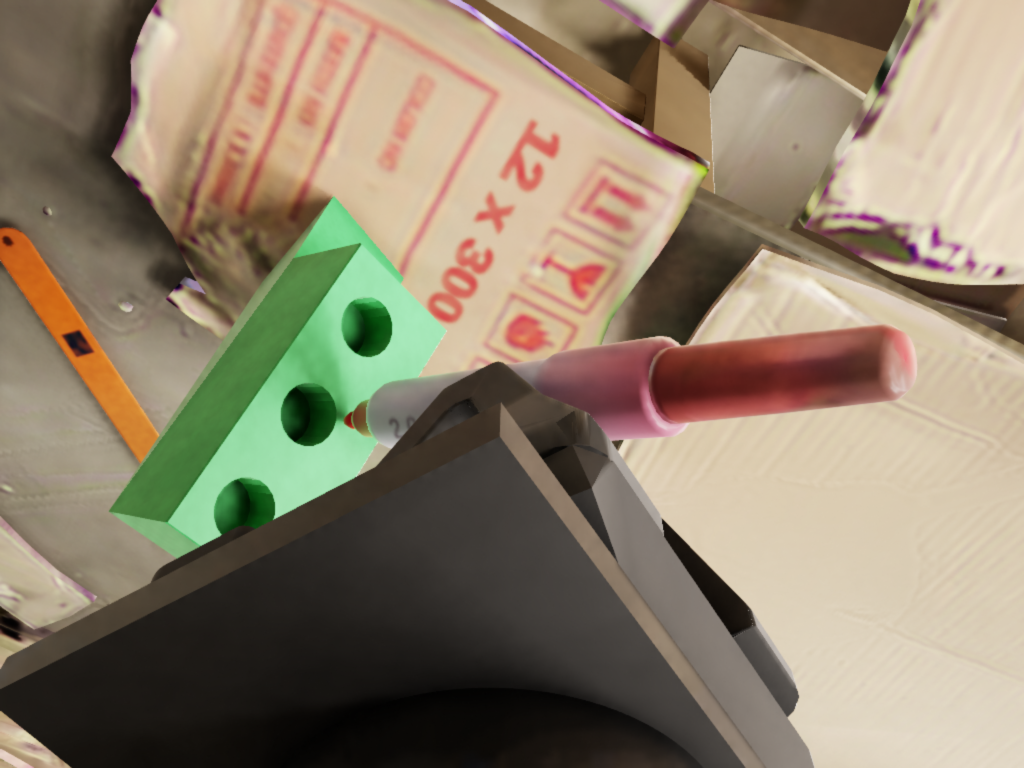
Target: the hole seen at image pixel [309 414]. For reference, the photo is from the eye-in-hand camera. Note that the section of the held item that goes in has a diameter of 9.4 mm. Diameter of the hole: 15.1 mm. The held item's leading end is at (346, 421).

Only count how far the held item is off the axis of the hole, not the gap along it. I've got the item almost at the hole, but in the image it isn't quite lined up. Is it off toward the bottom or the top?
bottom
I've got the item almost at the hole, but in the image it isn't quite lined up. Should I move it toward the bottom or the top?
top
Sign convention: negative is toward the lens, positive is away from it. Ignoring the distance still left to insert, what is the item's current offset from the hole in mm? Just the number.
10
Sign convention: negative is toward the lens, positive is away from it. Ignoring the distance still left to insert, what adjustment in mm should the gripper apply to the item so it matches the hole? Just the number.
-10
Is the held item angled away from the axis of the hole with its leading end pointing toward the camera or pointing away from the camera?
Toward
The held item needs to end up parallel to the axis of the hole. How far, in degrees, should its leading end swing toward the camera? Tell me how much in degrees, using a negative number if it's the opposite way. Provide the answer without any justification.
-4
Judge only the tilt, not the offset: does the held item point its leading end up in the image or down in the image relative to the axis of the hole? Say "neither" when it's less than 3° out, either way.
Down
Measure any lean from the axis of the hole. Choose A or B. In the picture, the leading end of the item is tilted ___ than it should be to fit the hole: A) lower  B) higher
A
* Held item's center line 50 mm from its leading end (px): (487, 405)
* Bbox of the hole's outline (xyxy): [280, 382, 336, 446]
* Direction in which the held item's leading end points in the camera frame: [-0.71, 0.09, 0.70]
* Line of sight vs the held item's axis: 36°
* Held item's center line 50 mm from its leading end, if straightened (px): (476, 422)
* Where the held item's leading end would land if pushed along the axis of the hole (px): (344, 420)
